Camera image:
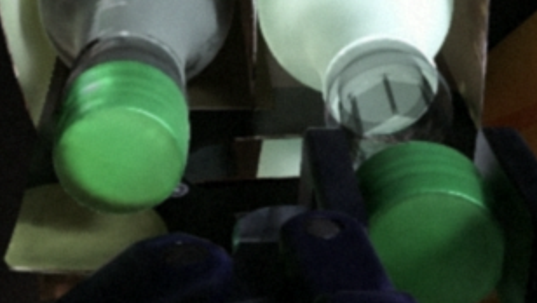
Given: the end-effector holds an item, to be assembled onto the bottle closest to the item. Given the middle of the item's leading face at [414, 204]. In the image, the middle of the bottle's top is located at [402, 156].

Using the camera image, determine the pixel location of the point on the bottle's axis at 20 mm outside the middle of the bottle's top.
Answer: [422, 221]
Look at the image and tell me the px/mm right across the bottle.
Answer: 5.4
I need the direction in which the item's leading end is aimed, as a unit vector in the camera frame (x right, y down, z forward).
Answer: [0.00, -0.40, 0.92]
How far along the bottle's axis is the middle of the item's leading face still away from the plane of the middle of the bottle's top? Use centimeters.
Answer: 1.5 cm
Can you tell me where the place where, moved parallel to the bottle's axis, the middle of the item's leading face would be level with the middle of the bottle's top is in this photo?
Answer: [399, 156]
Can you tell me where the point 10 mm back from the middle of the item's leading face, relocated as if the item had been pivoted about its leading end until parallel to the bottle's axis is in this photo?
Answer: [425, 240]
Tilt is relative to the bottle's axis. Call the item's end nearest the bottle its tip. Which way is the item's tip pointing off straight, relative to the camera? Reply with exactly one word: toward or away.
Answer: away
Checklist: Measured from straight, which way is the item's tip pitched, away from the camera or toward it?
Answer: The tip is pitched 8° away from the camera.
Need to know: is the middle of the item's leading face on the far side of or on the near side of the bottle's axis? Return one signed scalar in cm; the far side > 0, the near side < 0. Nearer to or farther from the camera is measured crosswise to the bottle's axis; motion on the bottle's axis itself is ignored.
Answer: 0.0
